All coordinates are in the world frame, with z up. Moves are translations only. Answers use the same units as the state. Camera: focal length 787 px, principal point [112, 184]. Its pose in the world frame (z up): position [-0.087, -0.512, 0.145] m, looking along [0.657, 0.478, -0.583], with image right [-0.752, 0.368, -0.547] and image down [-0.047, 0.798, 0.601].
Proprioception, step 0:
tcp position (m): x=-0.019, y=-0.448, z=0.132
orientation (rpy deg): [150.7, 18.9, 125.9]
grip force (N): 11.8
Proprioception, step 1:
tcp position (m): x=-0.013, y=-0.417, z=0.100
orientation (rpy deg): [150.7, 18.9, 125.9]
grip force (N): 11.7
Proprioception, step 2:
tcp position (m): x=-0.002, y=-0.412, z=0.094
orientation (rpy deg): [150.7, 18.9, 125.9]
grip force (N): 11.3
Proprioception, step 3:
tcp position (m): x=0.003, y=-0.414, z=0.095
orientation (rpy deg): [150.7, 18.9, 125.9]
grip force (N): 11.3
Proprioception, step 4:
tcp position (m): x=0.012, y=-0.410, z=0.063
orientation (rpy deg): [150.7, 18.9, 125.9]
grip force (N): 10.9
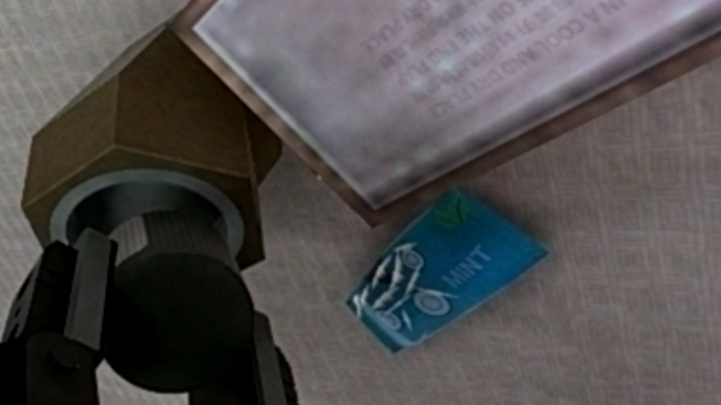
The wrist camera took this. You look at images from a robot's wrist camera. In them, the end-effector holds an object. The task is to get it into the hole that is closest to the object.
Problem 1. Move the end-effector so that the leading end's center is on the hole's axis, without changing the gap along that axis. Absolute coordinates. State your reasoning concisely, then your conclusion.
Now at x=0.012, y=-0.410, z=0.063
Move by x=0.001, y=-0.005, z=0.002
x: 0.012 + 0.001 = 0.013
y: -0.410 - 0.005 = -0.415
z: 0.063 + 0.002 = 0.065
So: x=0.013, y=-0.415, z=0.065

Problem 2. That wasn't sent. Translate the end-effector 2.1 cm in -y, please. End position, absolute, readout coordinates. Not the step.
x=0.012, y=-0.431, z=0.063
